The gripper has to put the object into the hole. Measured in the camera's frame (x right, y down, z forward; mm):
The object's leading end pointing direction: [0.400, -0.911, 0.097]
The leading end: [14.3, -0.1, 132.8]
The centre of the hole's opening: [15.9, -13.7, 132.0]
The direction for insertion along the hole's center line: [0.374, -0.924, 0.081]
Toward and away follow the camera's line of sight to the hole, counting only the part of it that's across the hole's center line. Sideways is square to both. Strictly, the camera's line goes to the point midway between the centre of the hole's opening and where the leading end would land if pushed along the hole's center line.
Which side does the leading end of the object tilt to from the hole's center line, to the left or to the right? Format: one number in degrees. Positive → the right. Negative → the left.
1.6
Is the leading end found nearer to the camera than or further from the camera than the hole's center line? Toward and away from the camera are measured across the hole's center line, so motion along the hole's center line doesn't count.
Further
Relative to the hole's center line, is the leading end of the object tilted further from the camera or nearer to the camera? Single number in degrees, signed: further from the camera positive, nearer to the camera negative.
1.1
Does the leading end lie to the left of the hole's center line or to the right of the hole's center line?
Right
